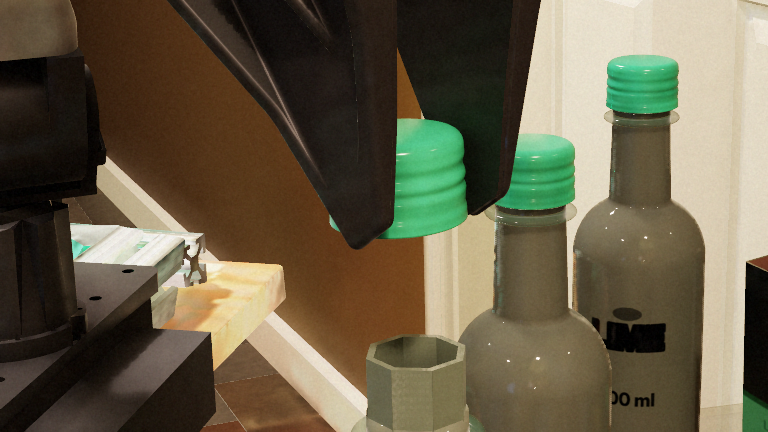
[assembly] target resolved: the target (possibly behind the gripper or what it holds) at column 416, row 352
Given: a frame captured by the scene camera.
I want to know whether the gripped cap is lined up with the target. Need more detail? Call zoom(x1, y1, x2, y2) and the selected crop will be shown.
zoom(260, 82, 610, 432)
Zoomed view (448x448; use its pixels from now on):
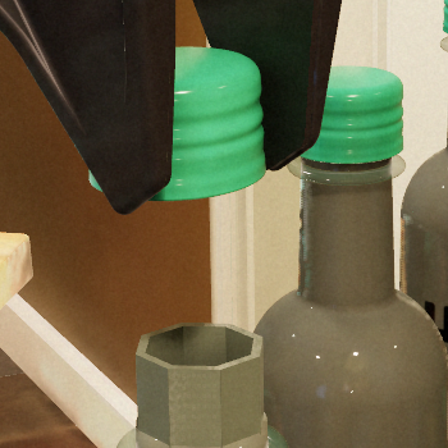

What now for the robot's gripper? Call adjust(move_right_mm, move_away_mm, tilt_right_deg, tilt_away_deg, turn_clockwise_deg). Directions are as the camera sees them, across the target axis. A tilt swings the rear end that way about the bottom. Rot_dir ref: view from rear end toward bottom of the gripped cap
adjust(2.7, 8.1, 2, 0, 0)

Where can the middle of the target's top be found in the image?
(199, 345)

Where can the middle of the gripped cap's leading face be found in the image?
(177, 175)

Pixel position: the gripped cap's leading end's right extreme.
(266, 171)

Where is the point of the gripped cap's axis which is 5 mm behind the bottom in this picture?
(175, 142)

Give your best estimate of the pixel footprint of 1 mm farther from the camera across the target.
2.4

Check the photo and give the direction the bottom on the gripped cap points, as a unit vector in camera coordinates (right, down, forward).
[0.05, 0.96, 0.28]

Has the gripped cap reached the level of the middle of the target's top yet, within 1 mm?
no

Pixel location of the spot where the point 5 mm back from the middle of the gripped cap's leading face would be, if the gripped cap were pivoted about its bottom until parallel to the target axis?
(176, 142)

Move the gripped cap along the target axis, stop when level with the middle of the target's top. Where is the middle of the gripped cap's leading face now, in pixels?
(182, 366)
